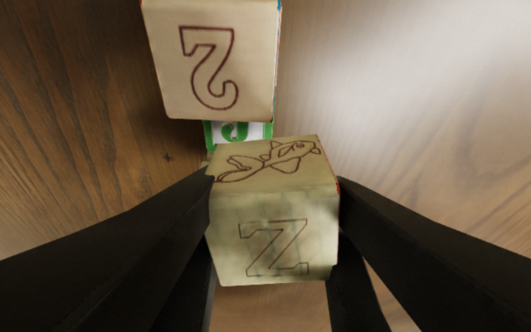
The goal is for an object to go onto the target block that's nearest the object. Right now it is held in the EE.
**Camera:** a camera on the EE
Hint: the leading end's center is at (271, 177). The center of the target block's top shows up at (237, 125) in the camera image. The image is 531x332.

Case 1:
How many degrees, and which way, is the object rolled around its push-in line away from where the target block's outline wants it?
9° counterclockwise.
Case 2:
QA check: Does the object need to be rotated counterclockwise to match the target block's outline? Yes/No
No
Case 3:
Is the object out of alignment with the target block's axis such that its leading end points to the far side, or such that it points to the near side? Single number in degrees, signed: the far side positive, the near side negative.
10
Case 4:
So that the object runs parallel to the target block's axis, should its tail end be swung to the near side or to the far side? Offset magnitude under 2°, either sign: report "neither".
Far side
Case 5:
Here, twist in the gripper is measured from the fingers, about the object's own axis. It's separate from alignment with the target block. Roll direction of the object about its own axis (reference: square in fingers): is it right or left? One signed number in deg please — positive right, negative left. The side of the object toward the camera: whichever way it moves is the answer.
-9
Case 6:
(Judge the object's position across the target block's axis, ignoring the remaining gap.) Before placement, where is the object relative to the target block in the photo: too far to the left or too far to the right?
It's too far to the right.
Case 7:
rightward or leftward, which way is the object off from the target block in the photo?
rightward
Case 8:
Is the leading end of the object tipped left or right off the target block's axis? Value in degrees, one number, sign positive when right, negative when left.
1
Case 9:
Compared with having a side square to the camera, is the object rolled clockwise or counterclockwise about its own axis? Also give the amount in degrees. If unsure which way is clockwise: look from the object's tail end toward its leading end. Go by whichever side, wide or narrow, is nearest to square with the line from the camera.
Counterclockwise, 5°
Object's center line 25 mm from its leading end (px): (272, 231)
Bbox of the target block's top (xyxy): [197, 89, 276, 155]
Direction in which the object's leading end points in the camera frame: [0.02, -0.49, 0.87]
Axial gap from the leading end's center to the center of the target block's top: 30.6 mm
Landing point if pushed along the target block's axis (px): (271, 130)
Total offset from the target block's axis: 14.8 mm
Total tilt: 10°
